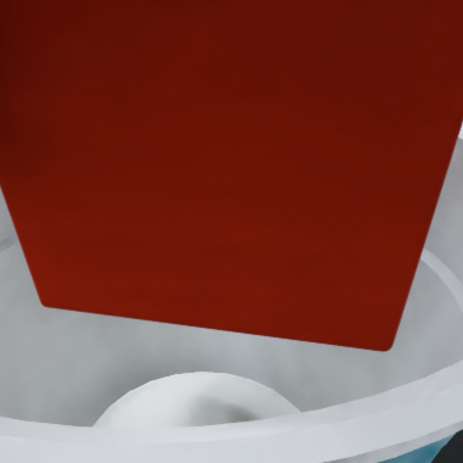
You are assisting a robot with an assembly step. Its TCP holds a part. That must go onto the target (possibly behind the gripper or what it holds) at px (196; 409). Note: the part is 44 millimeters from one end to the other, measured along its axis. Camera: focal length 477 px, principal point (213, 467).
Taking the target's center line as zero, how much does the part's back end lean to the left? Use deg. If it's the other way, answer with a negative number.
0
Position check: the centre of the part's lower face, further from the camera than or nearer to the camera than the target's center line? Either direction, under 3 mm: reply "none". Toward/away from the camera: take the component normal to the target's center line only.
none
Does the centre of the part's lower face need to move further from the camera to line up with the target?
no
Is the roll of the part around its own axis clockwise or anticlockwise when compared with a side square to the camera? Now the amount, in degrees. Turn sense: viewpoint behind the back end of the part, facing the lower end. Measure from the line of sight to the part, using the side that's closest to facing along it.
12 degrees clockwise
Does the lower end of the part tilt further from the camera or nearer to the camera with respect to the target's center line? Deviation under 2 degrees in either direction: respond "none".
none
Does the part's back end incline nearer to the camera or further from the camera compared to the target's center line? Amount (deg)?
1 degree nearer
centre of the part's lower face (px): (243, 245)
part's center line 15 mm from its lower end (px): (245, 125)
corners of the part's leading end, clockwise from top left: (153, 178), (400, 196), (391, 356), (39, 309)
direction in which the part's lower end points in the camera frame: [0.03, 0.63, 0.77]
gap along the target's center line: 32 mm
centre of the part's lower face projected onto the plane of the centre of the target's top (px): (240, 405)
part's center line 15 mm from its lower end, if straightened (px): (245, 124)
